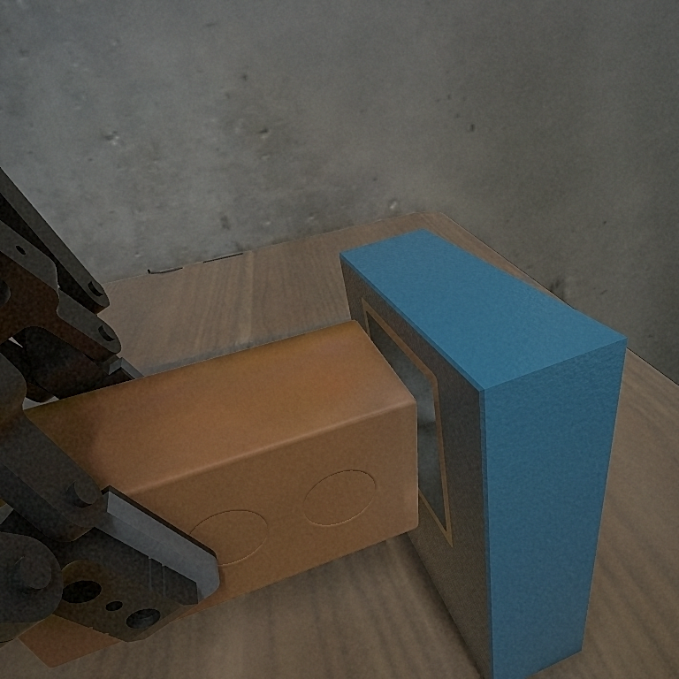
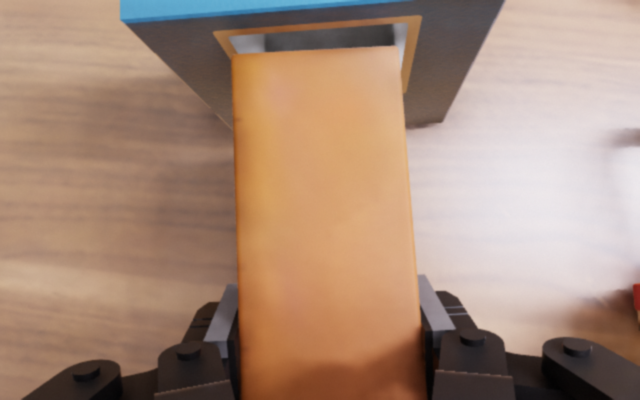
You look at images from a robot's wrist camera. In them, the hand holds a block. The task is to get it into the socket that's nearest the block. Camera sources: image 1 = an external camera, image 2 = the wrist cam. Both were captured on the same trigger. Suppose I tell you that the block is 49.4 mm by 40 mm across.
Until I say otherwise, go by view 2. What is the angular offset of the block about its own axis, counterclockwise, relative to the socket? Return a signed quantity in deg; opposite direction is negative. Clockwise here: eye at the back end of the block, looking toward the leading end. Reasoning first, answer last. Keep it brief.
Across its leading end, its midline runs from (244, 89) to (387, 82)
Matched to the socket, that would run from (245, 91) to (387, 79)
So it's rolled about 5° clockwise
Answer: -5
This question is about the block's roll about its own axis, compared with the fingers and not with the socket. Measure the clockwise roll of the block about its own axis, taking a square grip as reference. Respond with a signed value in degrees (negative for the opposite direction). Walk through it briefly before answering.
Across its leading end, its midline runs from (244, 89) to (387, 82)
Square in the fingers, that would run from (244, 89) to (387, 82)
So it's rolled about 0°
Answer: 0
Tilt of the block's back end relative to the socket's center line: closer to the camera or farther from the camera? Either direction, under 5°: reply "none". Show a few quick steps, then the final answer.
If it were straight, the block would be seen about 72° from end-on
It's seen about 69° from end-on
Its back end leans 72 - 69 = 3° closer to the camera, so its leading end points farther from the camera
Answer: none
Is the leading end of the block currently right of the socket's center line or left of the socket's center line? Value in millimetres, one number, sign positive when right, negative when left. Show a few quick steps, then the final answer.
Leading end at (315, 85), socket at (325, 67)
Gap along the axis ≈ 4.4 mm
Pushed straight in, it lands at (315, 70)
Its miss has a component of 10.5 px left
Scale that way ≈ 3.59 px/mm
Offset = 10.5 / 3.59 = 2.9 mm
Answer: -2.9
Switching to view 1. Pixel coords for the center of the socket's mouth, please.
(404, 417)
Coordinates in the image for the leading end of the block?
(387, 421)
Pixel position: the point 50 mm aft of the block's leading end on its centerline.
(217, 477)
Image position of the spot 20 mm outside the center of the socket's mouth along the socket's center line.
(339, 441)
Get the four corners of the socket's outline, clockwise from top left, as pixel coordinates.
(365, 309), (431, 383), (447, 533), (387, 438)
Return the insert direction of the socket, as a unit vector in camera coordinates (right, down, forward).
[0.94, -0.30, 0.17]
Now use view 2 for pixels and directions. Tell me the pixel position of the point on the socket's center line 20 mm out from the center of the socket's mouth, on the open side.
(328, 138)
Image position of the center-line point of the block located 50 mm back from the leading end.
(325, 265)
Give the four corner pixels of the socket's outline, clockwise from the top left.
(227, 36), (408, 22), (397, 90), (266, 99)
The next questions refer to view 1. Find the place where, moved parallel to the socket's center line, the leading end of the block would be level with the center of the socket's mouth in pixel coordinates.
(401, 416)
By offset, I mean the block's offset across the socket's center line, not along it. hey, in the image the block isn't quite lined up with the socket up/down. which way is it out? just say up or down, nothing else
up
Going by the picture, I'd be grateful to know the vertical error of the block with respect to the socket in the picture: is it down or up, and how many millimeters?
Up, 0.6 mm
